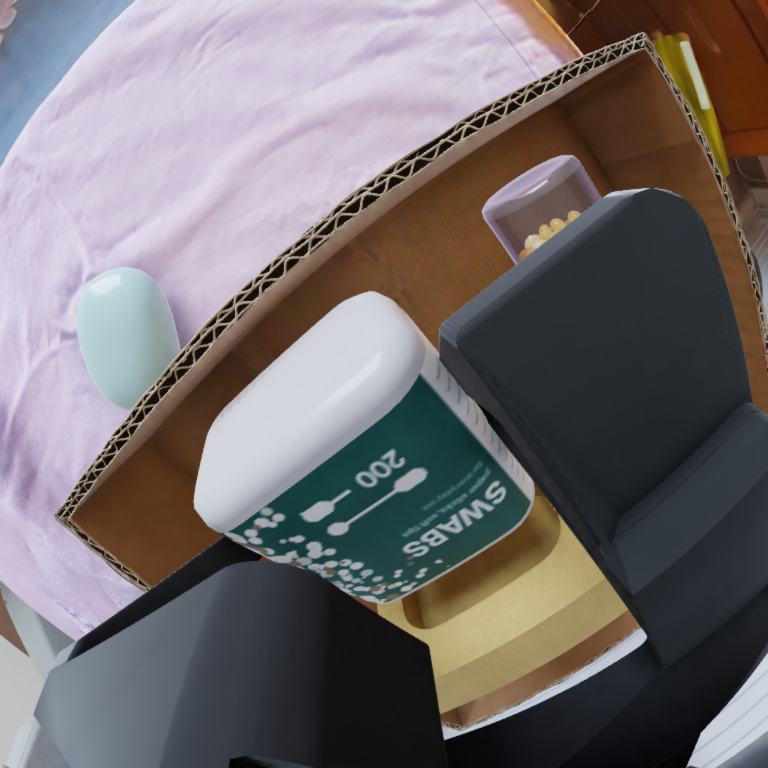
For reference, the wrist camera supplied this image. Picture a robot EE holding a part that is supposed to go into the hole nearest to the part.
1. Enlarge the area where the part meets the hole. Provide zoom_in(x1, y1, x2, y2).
zoom_in(230, 250, 690, 710)
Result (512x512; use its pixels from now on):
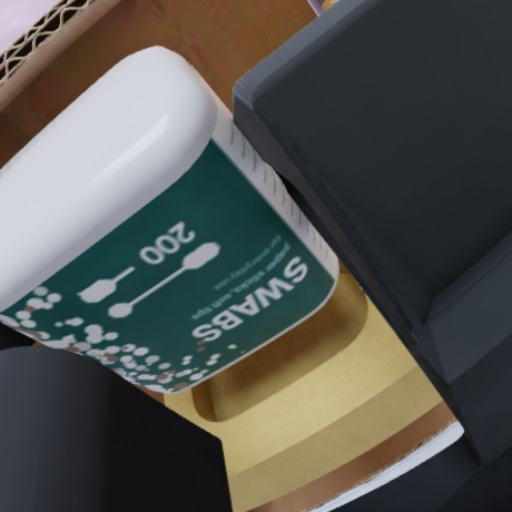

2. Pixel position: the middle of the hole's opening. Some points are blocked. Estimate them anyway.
(268, 336)

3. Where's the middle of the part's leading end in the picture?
(224, 295)

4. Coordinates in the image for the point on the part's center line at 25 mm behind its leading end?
(168, 254)

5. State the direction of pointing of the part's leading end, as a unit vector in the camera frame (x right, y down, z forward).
[0.60, 0.61, 0.52]

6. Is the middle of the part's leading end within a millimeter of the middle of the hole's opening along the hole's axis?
no

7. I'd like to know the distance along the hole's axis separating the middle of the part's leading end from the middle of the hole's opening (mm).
27.5

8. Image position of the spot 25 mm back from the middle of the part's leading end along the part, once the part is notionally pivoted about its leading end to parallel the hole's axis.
(164, 241)

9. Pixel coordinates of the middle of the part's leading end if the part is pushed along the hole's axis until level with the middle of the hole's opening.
(275, 340)

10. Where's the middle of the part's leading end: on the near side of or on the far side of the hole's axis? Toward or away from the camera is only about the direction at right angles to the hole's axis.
near side

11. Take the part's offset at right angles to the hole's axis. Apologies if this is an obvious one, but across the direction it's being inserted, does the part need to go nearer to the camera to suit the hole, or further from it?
further

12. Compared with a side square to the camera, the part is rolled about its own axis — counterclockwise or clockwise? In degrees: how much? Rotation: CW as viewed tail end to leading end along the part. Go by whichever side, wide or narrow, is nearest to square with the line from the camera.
25 degrees clockwise

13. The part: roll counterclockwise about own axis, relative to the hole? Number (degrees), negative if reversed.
-2

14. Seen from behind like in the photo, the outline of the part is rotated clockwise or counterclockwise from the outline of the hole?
clockwise

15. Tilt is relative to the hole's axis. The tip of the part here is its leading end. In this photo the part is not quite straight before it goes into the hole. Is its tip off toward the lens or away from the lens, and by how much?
Away from the lens, 12°

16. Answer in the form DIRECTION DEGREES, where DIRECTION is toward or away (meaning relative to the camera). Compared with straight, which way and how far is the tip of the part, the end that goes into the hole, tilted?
away 12

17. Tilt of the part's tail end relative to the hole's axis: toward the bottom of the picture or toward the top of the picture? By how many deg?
4 degrees down

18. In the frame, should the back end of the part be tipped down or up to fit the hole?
up
